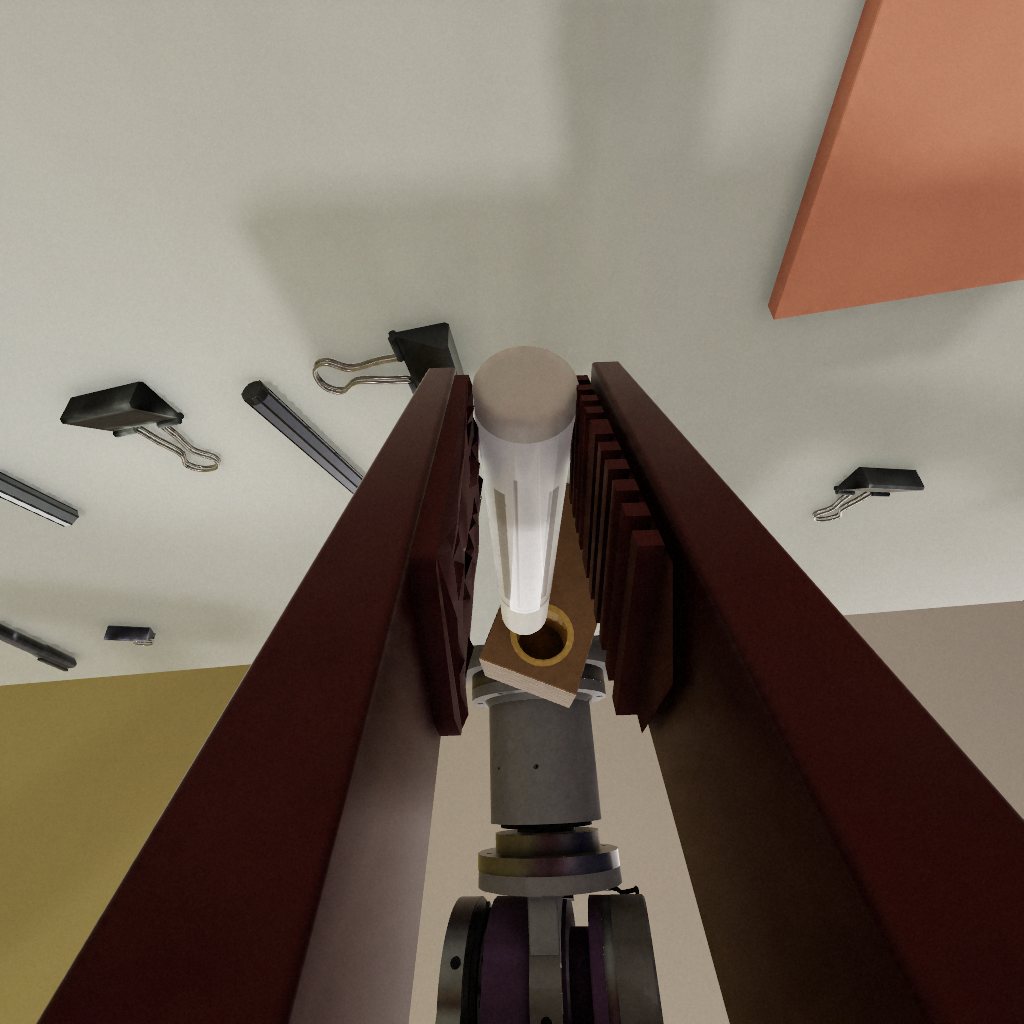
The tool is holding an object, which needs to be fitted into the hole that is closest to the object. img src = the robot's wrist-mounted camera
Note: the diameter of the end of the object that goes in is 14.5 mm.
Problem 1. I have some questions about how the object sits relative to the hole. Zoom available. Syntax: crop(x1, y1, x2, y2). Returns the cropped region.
crop(460, 510, 620, 670)
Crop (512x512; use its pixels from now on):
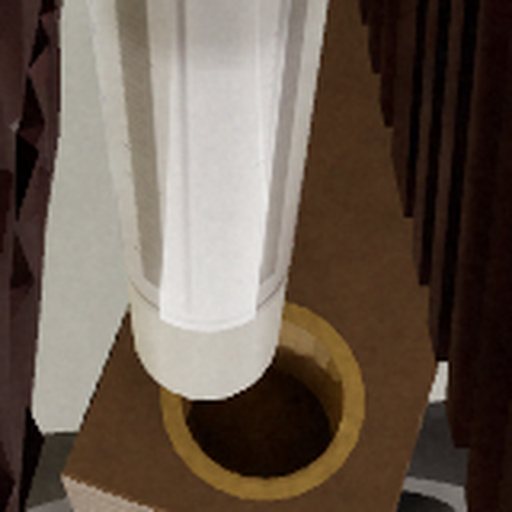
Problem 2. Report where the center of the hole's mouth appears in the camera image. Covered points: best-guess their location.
(262, 396)
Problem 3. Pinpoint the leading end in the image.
(206, 329)
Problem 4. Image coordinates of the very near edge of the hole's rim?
(258, 479)
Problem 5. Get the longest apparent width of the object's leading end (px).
146
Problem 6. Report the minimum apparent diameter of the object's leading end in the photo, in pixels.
141
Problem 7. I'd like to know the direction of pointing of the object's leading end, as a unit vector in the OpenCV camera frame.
[0.02, 0.47, 0.88]
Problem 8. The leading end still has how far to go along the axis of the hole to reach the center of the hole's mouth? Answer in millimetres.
22.9 mm
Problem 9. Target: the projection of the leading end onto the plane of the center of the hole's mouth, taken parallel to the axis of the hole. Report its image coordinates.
(206, 391)
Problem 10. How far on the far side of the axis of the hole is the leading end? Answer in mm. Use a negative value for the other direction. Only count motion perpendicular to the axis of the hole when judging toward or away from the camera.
0.1
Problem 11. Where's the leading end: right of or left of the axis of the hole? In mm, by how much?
6.3 mm left
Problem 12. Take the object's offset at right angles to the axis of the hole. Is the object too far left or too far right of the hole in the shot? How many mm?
Left, 6.3 mm
